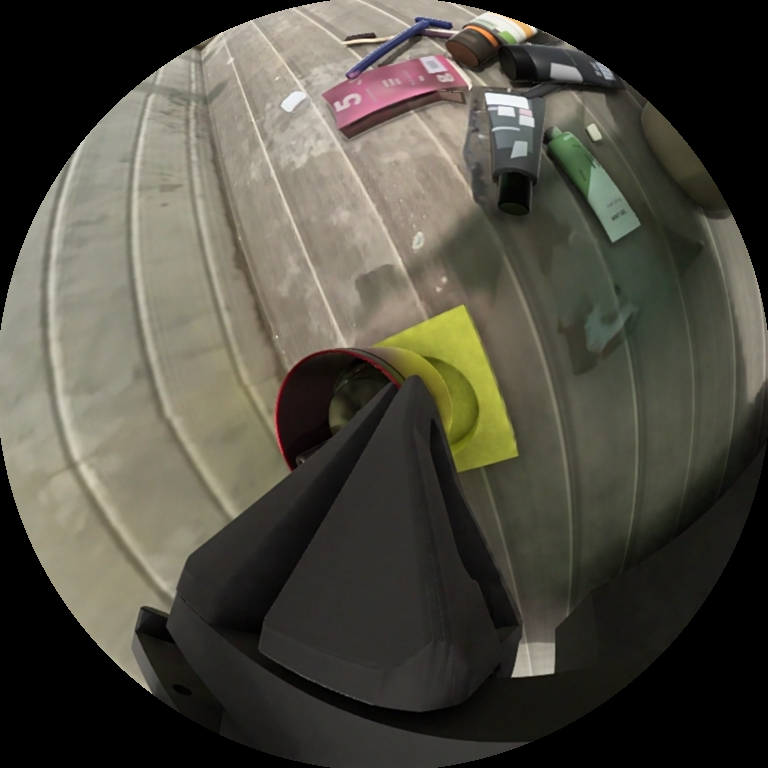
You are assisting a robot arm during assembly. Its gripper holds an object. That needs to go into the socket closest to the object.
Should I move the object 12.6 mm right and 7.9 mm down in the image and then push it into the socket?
Not yet. Tilt the object's back end 4° right and 8° down in the image, pivoting on its leading end. Then make that move, and slide it straight in.

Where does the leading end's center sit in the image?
(390, 410)

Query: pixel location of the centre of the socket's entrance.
(421, 412)

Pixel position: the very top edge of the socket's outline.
(424, 355)

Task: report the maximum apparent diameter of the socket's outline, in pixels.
113

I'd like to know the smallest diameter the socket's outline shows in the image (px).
102

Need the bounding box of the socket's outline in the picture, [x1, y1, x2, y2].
[368, 356, 478, 461]

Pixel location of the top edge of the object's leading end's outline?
(394, 347)

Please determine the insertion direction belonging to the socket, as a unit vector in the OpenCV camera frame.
[0.35, -0.28, 0.90]

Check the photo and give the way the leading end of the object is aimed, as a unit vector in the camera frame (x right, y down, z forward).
[0.41, -0.13, 0.90]

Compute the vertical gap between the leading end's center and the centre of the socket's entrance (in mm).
20.6

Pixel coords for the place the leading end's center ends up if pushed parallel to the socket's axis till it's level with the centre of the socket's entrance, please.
(401, 397)
